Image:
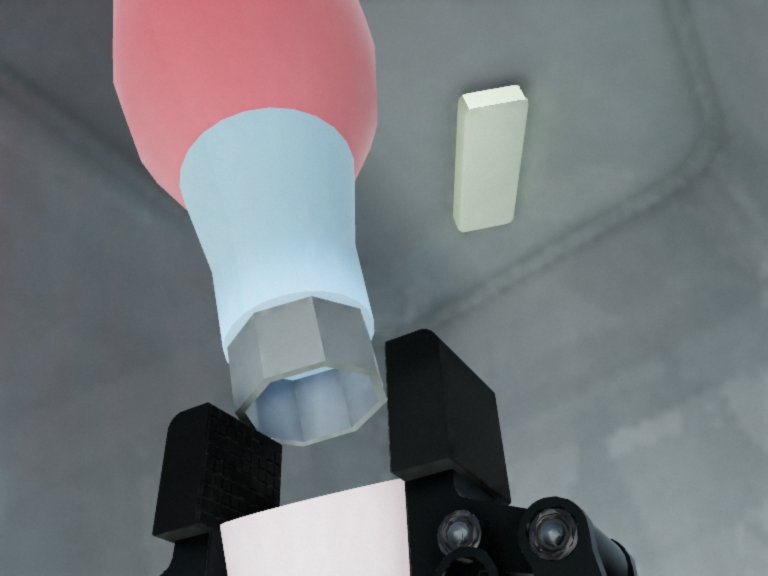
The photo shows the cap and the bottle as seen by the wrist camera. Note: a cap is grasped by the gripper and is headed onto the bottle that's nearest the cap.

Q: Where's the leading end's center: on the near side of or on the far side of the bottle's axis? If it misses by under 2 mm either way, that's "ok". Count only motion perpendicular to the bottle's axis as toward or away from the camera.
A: Near side
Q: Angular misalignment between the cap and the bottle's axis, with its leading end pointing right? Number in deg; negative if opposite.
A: 0
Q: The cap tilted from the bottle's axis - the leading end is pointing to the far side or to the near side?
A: Near side
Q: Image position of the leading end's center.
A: (332, 498)
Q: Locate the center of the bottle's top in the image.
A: (313, 406)
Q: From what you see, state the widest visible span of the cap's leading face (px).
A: 226
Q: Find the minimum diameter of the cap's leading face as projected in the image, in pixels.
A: 9
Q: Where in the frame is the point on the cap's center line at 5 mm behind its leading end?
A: (339, 536)
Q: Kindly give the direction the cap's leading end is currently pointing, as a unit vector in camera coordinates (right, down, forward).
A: [-0.23, -0.93, 0.29]
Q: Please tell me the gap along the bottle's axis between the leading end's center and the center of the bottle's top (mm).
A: 19.6
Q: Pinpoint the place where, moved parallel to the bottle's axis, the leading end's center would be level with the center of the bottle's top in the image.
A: (308, 379)
